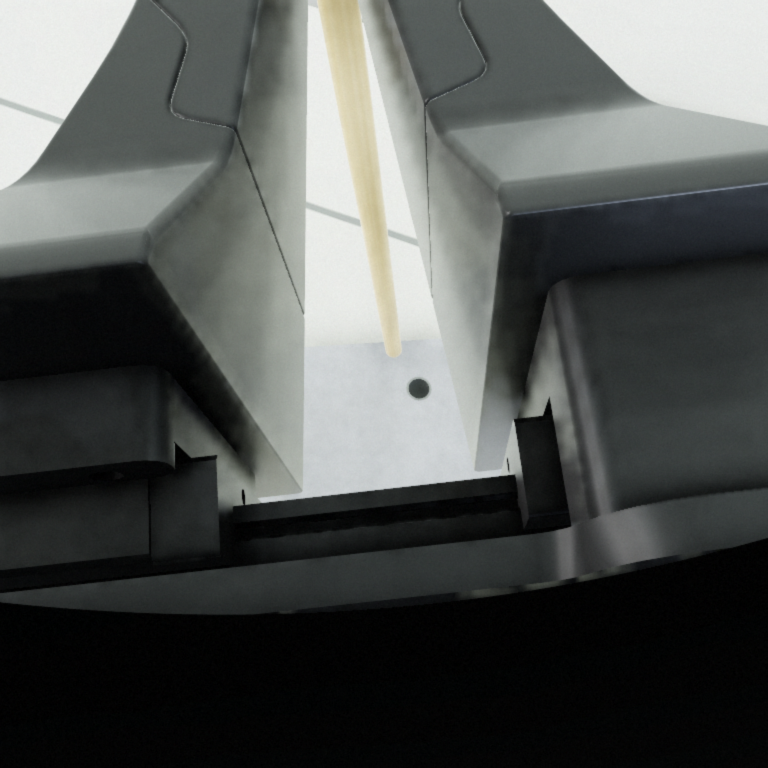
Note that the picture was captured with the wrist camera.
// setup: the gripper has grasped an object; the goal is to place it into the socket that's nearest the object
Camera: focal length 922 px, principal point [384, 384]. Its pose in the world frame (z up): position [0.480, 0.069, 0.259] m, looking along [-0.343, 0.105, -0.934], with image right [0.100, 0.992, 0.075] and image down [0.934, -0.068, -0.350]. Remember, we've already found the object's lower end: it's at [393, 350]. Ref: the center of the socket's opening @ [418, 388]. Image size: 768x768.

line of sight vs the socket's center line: 21 degrees
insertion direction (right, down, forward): [-0.07, 0.35, 0.93]
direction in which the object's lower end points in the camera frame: [0.06, 0.27, 0.96]
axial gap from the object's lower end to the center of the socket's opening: 10.4 mm
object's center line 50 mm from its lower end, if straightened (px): [410, 275]
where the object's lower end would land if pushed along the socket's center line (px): [391, 363]
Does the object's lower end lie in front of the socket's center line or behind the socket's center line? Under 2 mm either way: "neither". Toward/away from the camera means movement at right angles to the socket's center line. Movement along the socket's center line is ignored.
behind
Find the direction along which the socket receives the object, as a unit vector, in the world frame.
[0.00, 0.00, -1.00]
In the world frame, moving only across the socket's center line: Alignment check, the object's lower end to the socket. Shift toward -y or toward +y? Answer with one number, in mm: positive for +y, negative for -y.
7.9
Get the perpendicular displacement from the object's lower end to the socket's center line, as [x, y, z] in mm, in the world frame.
[9.2, 7.9, 0.0]
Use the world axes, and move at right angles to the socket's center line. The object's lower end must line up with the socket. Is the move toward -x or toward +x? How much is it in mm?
+x, 9.2 mm
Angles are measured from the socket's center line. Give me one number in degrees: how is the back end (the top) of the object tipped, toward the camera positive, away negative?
+7°
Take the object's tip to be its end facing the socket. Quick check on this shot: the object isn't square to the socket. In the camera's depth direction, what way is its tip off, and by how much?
Away from the camera, 7°
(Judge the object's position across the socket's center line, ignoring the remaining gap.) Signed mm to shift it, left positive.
-10.6 mm
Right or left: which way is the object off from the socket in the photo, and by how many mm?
Left, 10.6 mm
